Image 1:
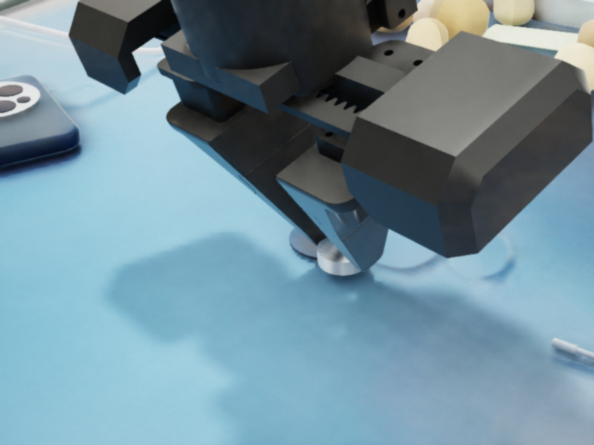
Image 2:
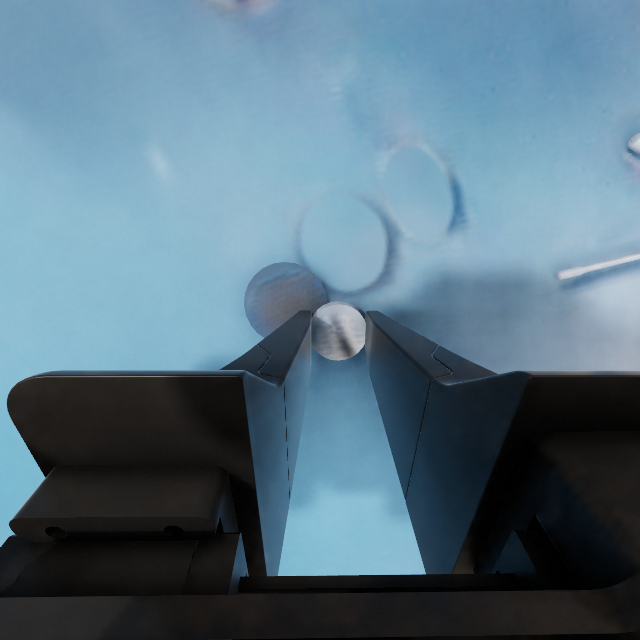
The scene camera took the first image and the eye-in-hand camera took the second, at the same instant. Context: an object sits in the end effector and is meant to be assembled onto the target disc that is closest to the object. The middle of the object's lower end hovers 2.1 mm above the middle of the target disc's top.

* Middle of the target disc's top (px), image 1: (326, 237)
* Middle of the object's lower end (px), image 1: (343, 260)
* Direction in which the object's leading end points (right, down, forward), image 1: [0.06, 0.84, 0.55]
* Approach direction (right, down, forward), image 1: [0.01, 0.85, 0.53]
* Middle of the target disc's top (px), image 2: (285, 304)
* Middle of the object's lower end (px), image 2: (337, 328)
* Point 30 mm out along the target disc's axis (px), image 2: (277, 318)
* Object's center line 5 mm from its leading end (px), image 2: (338, 332)
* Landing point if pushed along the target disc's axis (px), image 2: (336, 327)
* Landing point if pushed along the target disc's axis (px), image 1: (343, 264)

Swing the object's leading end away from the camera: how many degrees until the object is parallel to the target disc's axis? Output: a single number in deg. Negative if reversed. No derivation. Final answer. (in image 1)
-2

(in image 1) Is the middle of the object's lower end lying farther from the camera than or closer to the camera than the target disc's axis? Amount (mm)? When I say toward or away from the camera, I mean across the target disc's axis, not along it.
19.3 mm closer

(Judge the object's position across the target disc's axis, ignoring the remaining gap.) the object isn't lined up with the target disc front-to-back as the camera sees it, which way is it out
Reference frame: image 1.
forward, toward the camera

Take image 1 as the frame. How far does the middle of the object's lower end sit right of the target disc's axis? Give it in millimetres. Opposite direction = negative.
6.8

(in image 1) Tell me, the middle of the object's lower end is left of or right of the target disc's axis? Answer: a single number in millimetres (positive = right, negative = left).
6.8

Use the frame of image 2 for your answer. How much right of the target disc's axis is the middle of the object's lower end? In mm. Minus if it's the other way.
18.5

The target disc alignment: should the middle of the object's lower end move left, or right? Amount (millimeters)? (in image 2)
18.5 mm left
